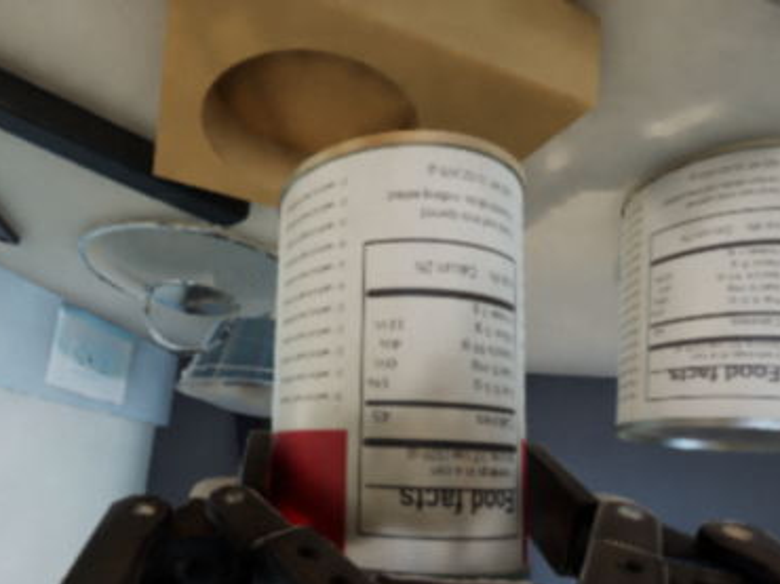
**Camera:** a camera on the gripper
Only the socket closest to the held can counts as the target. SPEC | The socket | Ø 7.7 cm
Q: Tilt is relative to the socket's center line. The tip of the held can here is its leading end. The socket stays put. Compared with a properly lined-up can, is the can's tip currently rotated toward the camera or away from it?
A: The tip is rotated 2° toward the camera.
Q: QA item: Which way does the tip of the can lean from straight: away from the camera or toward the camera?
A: The tip leans 2° toward the camera.
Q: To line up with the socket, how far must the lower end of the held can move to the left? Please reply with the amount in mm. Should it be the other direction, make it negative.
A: 32
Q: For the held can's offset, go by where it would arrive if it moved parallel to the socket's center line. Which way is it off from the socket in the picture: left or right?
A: Right
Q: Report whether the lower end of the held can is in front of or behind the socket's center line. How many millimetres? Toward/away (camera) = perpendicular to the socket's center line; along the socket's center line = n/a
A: 11 mm in front
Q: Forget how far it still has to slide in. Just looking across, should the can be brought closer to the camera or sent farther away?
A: farther away
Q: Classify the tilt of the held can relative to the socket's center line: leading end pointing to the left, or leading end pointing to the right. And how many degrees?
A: 5° left
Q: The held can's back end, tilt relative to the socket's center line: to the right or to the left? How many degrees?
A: 5° right
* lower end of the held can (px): (395, 205)
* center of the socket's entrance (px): (309, 138)
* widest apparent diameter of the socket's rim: 220 px
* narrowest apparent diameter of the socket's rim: 146 px
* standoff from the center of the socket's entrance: 29 mm
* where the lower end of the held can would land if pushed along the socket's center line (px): (403, 124)
